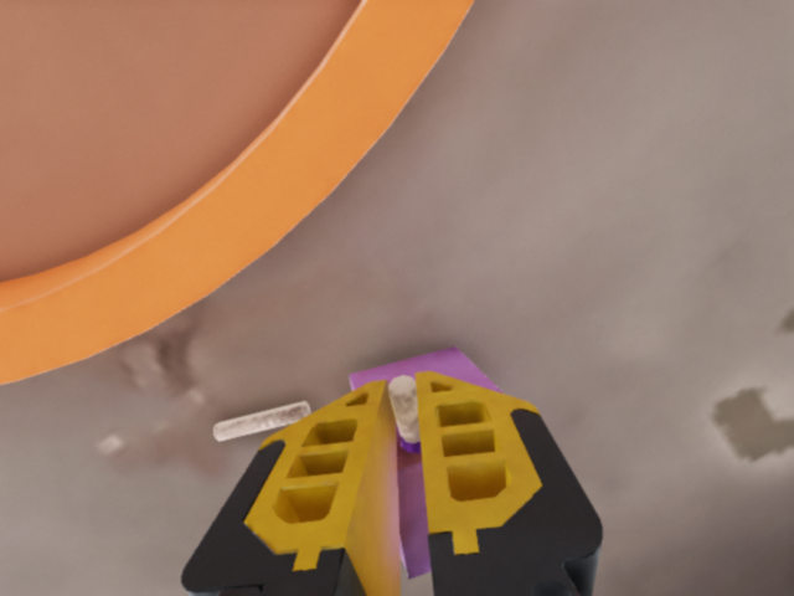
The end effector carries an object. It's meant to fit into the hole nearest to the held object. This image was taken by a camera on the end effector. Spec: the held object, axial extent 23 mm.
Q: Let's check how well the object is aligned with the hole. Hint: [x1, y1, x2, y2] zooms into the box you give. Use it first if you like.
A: [340, 340, 500, 500]
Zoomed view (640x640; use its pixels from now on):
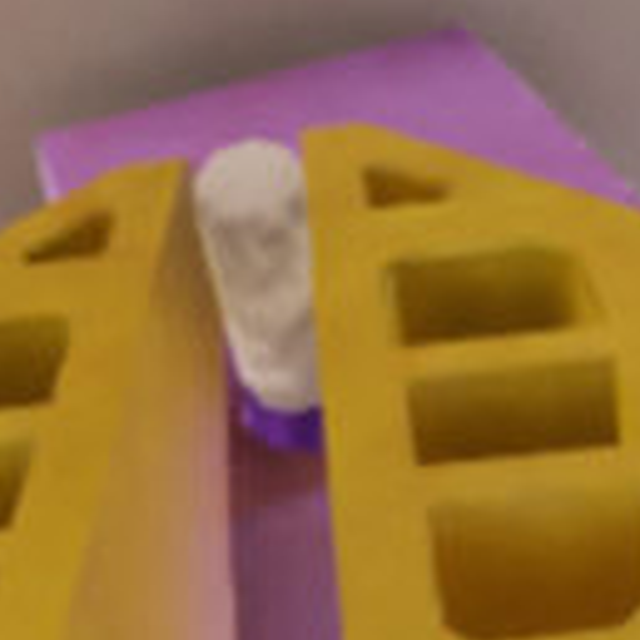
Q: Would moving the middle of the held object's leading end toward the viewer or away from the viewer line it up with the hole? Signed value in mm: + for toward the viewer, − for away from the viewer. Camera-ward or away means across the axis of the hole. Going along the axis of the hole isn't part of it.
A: 0.6
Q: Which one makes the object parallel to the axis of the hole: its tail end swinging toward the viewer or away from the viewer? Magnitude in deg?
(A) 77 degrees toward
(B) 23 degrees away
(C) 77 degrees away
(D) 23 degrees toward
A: B
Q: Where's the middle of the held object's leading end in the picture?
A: (295, 372)
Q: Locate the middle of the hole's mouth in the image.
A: (323, 398)
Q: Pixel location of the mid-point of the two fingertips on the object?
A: (266, 211)
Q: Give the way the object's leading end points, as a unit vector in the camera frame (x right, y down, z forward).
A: [0.16, 0.74, 0.66]
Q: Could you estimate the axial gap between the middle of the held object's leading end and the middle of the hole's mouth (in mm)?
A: 2.2 mm
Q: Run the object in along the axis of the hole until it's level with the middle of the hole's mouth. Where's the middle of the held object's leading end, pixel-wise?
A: (299, 398)
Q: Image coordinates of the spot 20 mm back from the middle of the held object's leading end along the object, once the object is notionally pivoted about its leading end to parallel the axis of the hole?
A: (253, 130)
